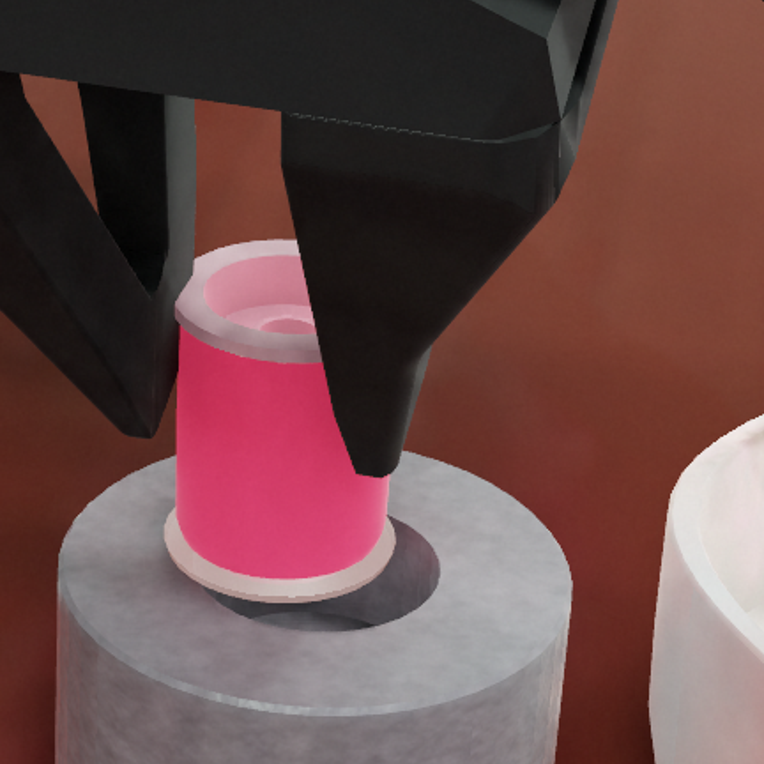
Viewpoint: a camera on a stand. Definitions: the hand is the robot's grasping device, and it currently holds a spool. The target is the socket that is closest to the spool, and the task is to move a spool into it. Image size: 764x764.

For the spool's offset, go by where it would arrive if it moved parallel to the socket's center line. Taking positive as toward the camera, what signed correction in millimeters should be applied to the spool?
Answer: +1.0 mm
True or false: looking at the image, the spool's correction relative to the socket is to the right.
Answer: True
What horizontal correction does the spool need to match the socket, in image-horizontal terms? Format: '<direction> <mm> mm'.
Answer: right 3.8 mm
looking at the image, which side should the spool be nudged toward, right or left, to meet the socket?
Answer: right
